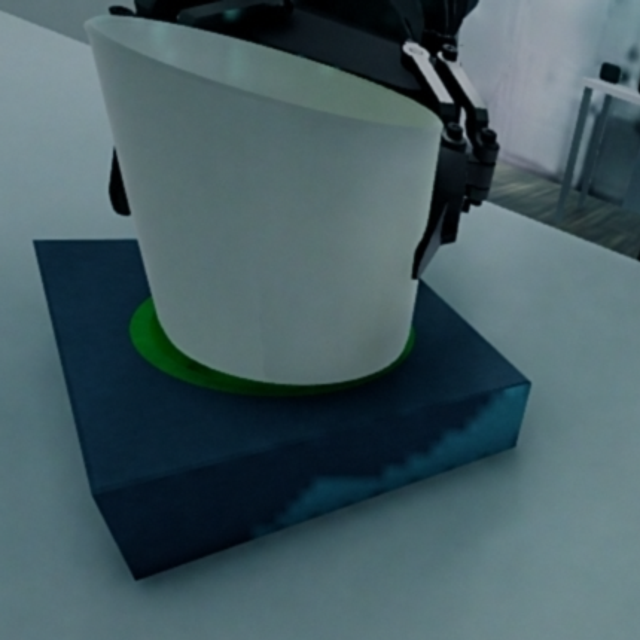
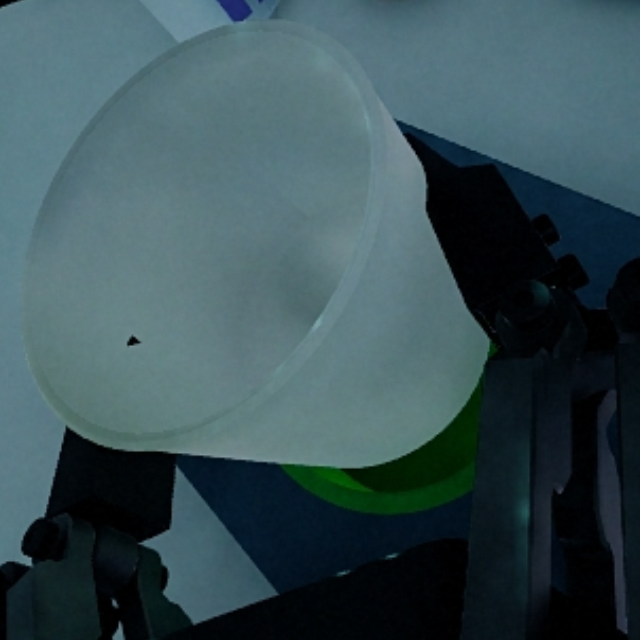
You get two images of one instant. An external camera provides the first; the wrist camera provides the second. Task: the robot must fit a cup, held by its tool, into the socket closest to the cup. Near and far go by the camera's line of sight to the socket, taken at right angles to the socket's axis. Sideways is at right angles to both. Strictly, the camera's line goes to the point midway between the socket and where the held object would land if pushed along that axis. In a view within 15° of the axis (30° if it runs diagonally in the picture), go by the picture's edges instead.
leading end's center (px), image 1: (297, 326)
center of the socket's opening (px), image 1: (288, 322)
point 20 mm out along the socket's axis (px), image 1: (282, 271)
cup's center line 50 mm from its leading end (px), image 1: (293, 180)
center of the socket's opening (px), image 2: (380, 339)
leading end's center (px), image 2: (357, 325)
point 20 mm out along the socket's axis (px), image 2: (352, 316)
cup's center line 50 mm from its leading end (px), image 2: (257, 263)
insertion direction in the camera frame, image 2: [0.47, 0.39, 0.79]
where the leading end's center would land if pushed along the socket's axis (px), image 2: (360, 328)
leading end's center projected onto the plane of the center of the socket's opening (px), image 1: (297, 332)

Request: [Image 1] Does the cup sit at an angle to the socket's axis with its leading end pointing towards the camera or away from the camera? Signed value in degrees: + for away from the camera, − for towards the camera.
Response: 0

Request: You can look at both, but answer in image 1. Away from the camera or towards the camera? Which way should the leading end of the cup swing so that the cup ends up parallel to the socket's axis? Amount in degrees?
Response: 0 degrees

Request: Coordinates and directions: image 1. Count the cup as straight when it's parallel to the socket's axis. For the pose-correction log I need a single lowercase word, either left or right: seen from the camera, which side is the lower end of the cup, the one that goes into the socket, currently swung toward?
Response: left

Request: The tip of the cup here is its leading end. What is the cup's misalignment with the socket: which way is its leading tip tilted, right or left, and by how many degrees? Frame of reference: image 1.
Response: Left, 3 degrees

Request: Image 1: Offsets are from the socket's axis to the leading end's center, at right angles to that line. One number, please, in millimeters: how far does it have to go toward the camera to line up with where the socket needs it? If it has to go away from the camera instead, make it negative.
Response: -7 mm

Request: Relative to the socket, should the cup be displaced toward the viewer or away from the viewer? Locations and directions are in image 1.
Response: Away from the viewer

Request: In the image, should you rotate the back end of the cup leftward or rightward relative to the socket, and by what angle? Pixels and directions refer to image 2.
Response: Rightward, 2°
